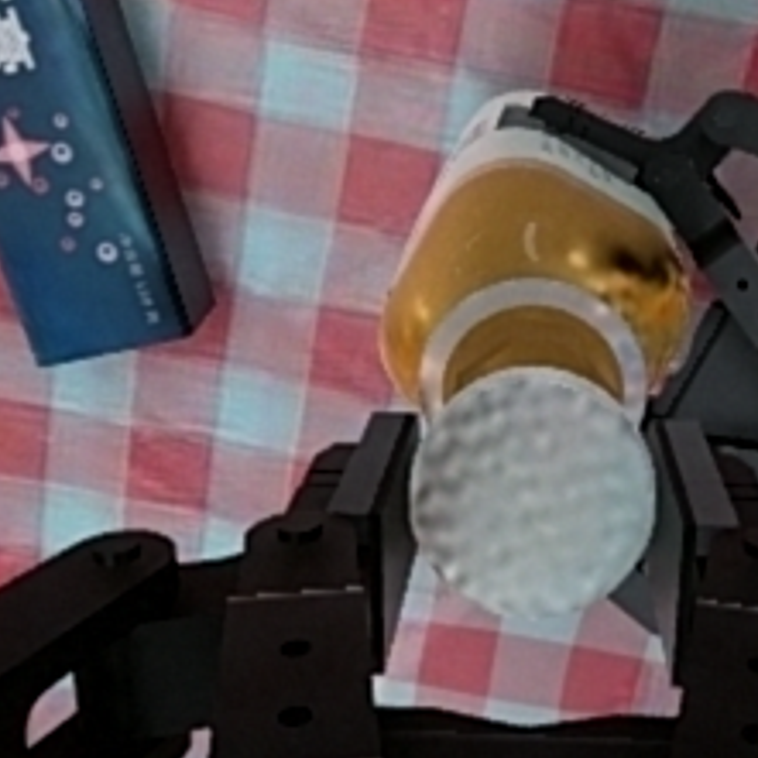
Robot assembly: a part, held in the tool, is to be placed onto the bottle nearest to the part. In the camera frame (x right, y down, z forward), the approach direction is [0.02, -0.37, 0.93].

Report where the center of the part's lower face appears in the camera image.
(532, 482)
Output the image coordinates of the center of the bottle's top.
(532, 414)
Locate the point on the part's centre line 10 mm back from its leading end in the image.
(532, 494)
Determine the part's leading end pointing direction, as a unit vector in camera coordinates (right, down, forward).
[0.03, -0.06, 1.00]
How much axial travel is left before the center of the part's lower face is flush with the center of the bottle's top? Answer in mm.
24.5 mm
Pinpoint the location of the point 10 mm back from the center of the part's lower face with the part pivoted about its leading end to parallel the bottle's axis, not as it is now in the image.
(532, 515)
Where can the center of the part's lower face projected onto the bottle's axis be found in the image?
(531, 481)
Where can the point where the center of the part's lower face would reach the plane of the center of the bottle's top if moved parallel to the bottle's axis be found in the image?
(533, 416)
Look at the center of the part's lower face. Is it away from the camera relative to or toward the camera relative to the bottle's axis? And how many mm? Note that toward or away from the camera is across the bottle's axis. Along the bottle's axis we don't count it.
away, 0.3 mm
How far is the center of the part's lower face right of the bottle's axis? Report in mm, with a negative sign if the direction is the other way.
0.2
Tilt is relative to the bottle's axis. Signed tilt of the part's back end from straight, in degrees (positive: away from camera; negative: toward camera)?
-18°
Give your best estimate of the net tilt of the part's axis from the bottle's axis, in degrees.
18°
